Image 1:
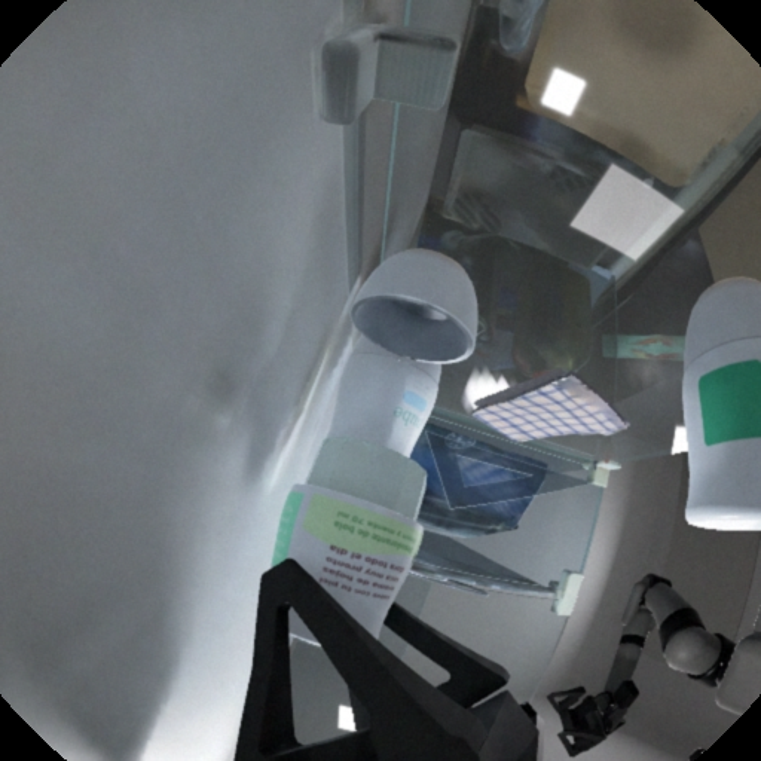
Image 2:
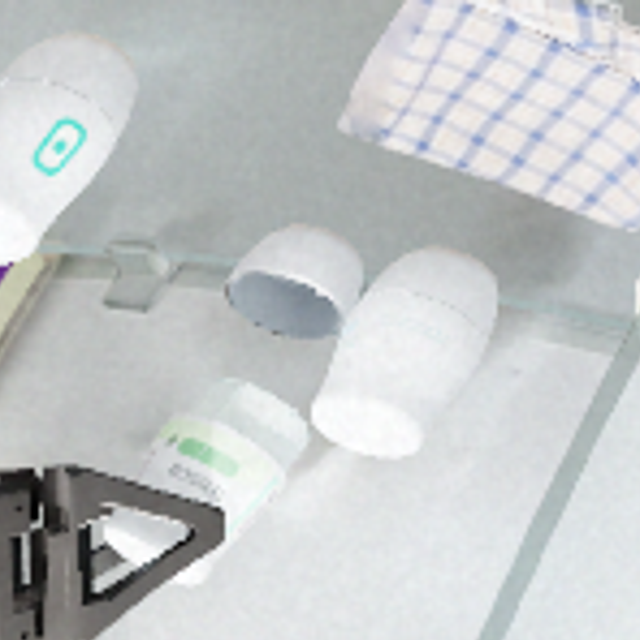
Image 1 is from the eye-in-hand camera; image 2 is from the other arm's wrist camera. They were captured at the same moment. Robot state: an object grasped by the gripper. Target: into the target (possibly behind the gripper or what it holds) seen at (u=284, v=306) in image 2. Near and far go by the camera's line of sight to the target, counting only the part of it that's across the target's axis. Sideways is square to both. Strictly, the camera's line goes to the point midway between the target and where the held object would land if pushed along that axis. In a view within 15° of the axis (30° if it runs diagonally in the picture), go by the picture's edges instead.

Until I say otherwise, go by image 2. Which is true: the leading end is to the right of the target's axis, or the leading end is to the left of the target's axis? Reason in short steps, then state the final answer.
Leading end at (261, 410), target at (284, 306)
Gap along the axis ≈ 52.6 mm
Pushed straight in, it lands at (319, 307)
Its miss has a component of 31.3 px to the right
Scale that way ≈ 2.42 px/mm
Offset = 31.3 / 2.42 = 12.9 mm
Final answer: Right

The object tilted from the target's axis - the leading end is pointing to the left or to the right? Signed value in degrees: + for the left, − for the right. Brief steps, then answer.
Leading end at (261, 410)
50 mm back along its center line: (184, 510)
If it were straight, that would be at (207, 516)
The difference has a component of 23.2 px to the left
At about 2.52 px/mm, that's 23.2 / 2.52 = 9.2 mm
Its tail end leans asin(9.2 / 50) = 11° that way, so its leading end points to the right
Final answer: -11

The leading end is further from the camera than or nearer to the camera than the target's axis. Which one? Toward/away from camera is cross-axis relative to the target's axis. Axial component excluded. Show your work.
Image 2: leading end at (261, 410), target at (284, 306)
Image 1: leading end at (373, 462), target at (410, 333)
Let g be the gap along the axis, d the offset away from image 2's camera, and s the offset to the right in image 2
s ≈ 12.9 mm
In image 2 it looks 41.7 mm out along the axis: 0.88 g + 0.48 d - 0.01 s = 41.7
In image 1 it looks 2.3 mm across the axis (right is positive): -0.89 d - 0.46 s = 2.3
Solving: g = 52.6 mm, d = -9.3 mm
Final answer: Nearer

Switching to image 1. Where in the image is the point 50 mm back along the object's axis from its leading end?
(333, 578)

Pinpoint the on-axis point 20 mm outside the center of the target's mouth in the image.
(396, 377)

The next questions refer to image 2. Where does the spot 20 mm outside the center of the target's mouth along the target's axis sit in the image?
(262, 343)

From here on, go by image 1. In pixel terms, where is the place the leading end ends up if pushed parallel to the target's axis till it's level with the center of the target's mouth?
(410, 350)

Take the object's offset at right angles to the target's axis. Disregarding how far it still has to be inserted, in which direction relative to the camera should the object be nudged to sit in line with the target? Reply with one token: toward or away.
toward

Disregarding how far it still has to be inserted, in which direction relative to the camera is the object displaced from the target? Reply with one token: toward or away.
away
